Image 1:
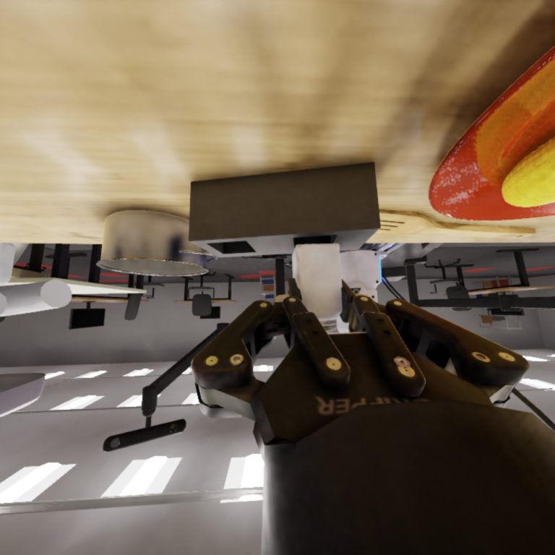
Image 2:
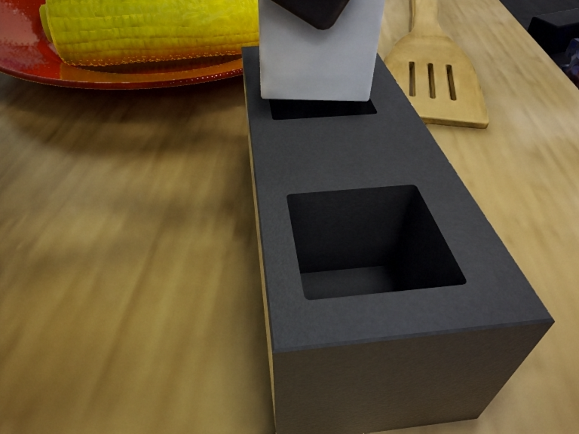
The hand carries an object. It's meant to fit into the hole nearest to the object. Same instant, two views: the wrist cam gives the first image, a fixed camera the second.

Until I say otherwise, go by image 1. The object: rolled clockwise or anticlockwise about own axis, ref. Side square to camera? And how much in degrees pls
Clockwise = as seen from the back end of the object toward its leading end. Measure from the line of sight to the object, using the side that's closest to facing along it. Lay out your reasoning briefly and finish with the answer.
Across its leading end, its midline runs from (293, 250) to (332, 249)
Square to the camera, that would run from (293, 251) to (333, 247)
So it's rolled about 12° clockwise
So: clockwise, 12 deg
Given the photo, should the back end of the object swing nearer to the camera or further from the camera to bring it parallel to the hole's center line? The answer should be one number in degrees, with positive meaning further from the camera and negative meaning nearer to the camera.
-1
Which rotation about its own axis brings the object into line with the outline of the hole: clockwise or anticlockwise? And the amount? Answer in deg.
anticlockwise, 8 deg
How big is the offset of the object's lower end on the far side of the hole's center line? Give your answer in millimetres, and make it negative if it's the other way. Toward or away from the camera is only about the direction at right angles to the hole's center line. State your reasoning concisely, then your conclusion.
Image 1: leading end at (313, 249), hole at (313, 243)
Image 2: leading end at (313, 77), hole at (317, 92)
Let g be the gap along the axis, d the offset away from image 1's camera, and s the offset to the right in image 1
s ≈ -0.6 mm
In image 1 it looks 5.3 mm out along the axis: 0.96 g + 0.29 d = 5.3
In image 2 it looks -1.5 mm across the axis (right is positive): 0.97 d - 0.26 s = -1.5
Solving: g = 6.0 mm, d = -1.7 mm
So: -1.7
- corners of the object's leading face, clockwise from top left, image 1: (295, 244), (339, 242), (327, 253), (291, 254)
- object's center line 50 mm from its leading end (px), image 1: (316, 308)
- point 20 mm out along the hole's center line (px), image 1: (314, 265)
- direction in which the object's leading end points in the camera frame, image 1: [-0.03, -0.99, 0.12]
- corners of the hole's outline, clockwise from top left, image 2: (264, 74), (354, 69), (378, 113), (272, 120)
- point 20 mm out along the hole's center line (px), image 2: (320, 37)
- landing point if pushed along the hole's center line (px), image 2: (313, 93)
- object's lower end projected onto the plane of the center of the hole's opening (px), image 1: (312, 242)
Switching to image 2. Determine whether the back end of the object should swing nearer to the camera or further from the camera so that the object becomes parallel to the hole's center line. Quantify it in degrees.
0 deg
